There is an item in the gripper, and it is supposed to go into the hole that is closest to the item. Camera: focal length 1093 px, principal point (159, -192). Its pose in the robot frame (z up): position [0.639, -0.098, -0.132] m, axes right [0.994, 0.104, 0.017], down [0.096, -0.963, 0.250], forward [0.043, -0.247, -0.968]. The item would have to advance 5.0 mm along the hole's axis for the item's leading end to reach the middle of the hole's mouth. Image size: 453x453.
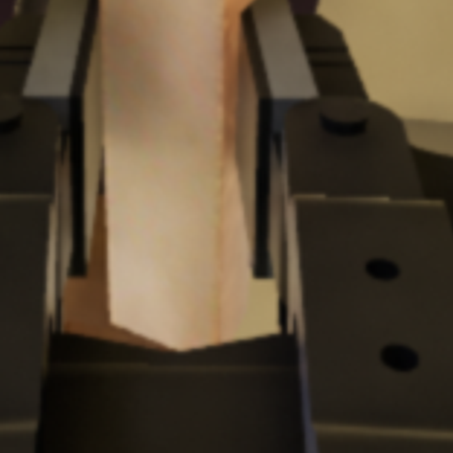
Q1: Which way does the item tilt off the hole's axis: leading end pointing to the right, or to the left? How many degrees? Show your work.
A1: Leading end at (179, 316)
50 mm back along its center line: (181, 43)
If it were straight, that would be at (274, 24)
The difference has a component of 81.1 px to the left
At about 7.32 px/mm, that's 81.1 / 7.32 = 11.1 mm
Its tail end leans asin(11.1 / 50) = 13° that way, so its leading end points to the right
Answer: Right, 13 degrees

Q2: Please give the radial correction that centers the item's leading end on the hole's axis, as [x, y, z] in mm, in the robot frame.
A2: [-7.1, 1.2, 6.3]

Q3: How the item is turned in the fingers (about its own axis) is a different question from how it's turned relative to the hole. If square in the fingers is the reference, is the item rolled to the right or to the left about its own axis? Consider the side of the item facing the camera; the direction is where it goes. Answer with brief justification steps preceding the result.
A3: Across its leading end, its midline runs from (126, 295) to (234, 337)
Square in the fingers, that would run from (120, 315) to (238, 316)
So it's rolled about 26° to the left
Answer: Left

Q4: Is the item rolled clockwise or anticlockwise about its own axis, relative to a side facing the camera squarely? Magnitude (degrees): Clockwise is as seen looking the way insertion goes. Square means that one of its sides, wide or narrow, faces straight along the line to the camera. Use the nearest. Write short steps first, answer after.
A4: Across its leading end, its midline runs from (126, 295) to (234, 337)
Square to the camera, that would run from (120, 314) to (238, 317)
So it's rolled about 25° clockwise
Answer: Clockwise, 25 degrees

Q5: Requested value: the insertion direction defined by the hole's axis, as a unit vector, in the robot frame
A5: [-0.16, -0.99, 0.00]

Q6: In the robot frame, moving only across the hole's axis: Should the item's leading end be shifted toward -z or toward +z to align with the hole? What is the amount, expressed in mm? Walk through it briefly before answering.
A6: Move to the right ≈ -5.6 mm, along [0.96, -0.16, 0.23]
Move away from the viewer ≈ -7.8 mm, along [0.23, -0.04, -0.97]
z: -5.6 × 0.23 + -7.8 × -0.97 = 6.3 mm
Answer: +z, 6.3 mm

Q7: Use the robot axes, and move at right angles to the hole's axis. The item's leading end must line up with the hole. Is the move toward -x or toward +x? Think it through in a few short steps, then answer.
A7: Move to the right ≈ -5.6 mm, along [0.96, -0.16, 0.23]
Move away from the viewer ≈ -7.8 mm, along [0.23, -0.04, -0.97]
x: -5.6 × 0.96 + -7.8 × 0.23 = -7.2 mm
Answer: -x

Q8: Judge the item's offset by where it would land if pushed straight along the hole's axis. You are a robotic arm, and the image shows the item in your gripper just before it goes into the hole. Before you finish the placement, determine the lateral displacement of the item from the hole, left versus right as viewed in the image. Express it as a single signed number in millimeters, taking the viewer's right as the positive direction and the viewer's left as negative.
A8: +5.6 mm

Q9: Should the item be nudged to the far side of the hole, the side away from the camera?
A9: No

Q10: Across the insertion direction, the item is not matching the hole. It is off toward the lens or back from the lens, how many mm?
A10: Back from the lens, 7.8 mm.

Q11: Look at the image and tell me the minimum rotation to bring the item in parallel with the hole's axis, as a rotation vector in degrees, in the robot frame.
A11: [-9, 2, -15]

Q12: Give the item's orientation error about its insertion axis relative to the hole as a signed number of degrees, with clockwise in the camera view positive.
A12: 26°

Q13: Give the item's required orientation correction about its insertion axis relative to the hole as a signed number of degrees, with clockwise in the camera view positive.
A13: -26°

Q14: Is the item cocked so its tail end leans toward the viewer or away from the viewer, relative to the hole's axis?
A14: Toward

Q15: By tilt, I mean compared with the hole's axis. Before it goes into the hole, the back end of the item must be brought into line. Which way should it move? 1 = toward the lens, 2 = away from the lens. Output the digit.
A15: 2

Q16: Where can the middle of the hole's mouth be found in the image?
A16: (124, 363)

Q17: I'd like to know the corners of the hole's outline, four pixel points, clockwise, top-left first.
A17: (65, 319), (184, 345), (188, 411), (59, 383)

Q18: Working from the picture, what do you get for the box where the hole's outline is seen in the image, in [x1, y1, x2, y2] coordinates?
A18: [59, 319, 188, 411]

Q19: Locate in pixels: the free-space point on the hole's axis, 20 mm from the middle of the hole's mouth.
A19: (160, 249)
